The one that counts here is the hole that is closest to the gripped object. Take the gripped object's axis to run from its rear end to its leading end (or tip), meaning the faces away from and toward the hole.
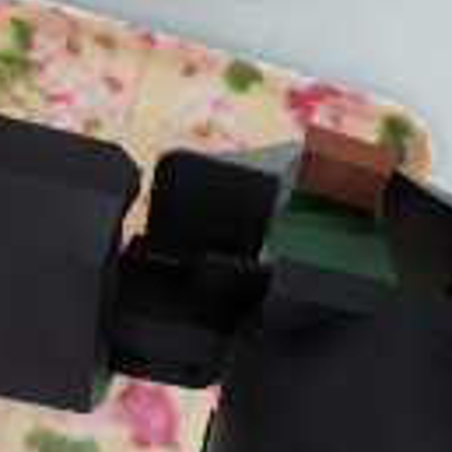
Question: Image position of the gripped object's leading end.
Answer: (334,189)

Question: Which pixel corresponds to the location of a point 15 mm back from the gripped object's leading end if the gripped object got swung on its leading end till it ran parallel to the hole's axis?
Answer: (340,154)

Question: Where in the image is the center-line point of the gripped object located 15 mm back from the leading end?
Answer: (345,159)

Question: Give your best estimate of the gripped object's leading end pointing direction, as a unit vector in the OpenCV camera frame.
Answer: [-0.26, 0.77, 0.58]

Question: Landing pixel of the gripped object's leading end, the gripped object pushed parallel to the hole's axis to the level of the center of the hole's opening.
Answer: (331,204)

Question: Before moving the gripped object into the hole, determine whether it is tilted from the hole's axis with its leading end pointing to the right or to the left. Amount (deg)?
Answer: 8 deg left

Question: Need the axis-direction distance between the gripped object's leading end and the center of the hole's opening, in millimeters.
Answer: 6.9

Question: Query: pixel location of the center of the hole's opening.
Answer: (332,204)

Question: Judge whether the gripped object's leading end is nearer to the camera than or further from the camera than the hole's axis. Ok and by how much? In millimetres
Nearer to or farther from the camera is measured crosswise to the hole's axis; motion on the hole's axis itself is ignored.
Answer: Hard to tell from this view: probably between 7.0 mm nearer and 4.0 mm further. A closer look or another angle would help.

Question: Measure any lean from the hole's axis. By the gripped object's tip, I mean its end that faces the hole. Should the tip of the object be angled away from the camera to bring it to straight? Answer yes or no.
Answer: no
